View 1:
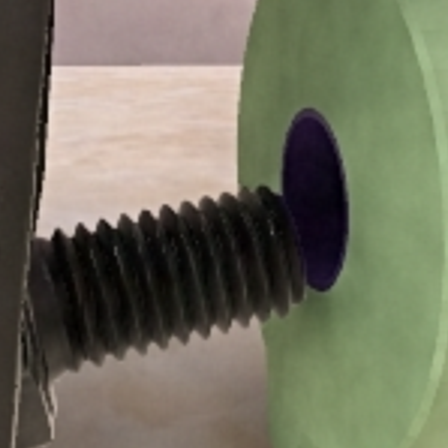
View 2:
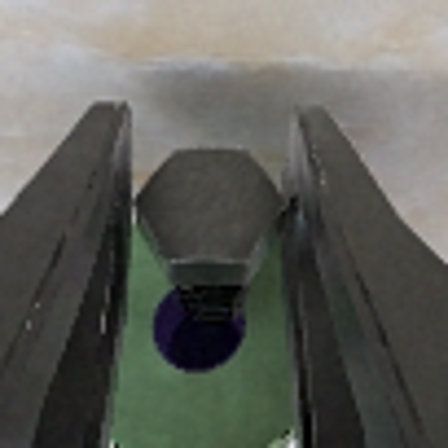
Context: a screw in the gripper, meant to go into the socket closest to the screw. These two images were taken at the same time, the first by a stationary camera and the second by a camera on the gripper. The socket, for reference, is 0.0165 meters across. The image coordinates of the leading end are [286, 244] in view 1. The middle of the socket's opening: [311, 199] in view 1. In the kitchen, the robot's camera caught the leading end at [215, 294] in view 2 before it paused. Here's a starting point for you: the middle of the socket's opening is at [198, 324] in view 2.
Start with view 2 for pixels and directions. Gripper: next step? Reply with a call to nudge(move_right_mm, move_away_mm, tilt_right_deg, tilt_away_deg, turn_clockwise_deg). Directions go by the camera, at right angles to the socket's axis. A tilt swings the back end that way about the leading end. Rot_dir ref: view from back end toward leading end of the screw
nudge(-4.4, -4.6, -3, -8, 0)
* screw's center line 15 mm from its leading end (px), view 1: [138, 280]
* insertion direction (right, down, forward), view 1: [0.91, -0.07, 0.42]
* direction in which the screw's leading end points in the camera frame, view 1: [0.91, -0.20, 0.36]
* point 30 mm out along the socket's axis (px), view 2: [185, 274]
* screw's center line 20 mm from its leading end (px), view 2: [213, 244]
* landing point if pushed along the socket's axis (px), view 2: [216, 297]
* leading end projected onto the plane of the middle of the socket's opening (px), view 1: [298, 243]
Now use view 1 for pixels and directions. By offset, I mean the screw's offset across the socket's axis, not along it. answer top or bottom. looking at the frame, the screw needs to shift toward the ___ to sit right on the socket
top
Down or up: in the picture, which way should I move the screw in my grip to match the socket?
up
